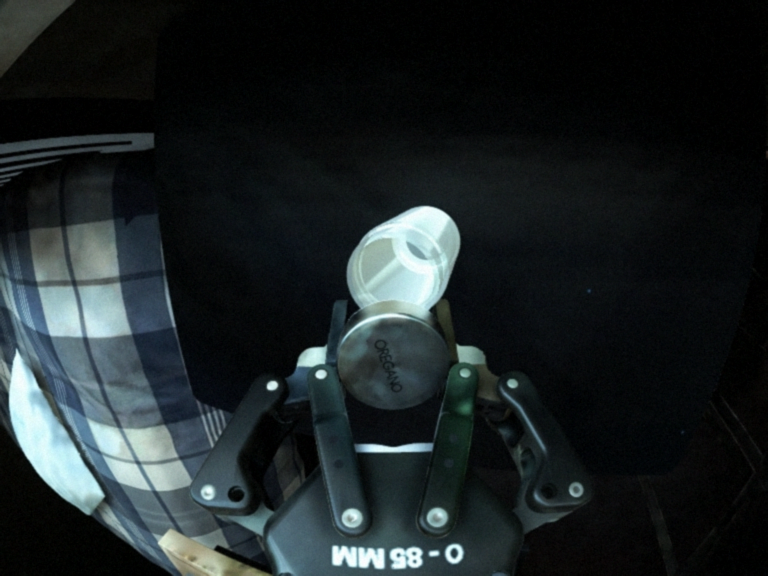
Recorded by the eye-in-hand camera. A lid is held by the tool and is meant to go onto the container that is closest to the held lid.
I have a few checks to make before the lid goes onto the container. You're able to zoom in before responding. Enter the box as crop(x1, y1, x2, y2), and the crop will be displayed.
crop(210, 220, 490, 500)
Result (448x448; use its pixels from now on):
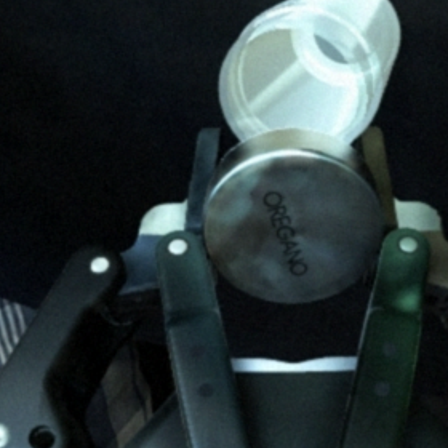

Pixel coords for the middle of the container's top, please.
(290, 95)

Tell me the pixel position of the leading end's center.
(292, 205)

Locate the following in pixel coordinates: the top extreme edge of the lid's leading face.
(293, 126)

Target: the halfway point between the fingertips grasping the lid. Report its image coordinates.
(289, 145)

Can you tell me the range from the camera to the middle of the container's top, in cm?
14.5 cm

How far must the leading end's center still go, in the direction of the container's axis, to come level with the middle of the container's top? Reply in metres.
0.0061 m

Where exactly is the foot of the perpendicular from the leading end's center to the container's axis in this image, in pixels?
(284, 103)

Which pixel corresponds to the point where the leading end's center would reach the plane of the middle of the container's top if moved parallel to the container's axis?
(297, 194)

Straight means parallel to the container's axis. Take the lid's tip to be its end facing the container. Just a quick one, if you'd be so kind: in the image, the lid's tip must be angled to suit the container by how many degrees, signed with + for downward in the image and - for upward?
+2°

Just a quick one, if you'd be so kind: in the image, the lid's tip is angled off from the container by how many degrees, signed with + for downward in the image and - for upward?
-2°

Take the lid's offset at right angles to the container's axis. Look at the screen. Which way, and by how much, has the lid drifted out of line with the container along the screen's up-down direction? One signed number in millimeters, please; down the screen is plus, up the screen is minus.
+27.3 mm

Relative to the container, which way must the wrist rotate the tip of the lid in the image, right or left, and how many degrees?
Right, 15 degrees

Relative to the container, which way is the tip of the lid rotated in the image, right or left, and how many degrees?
Left, 15 degrees

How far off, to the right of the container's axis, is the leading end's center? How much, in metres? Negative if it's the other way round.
+0.0022

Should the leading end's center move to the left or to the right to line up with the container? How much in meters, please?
Left, 0.0022 m
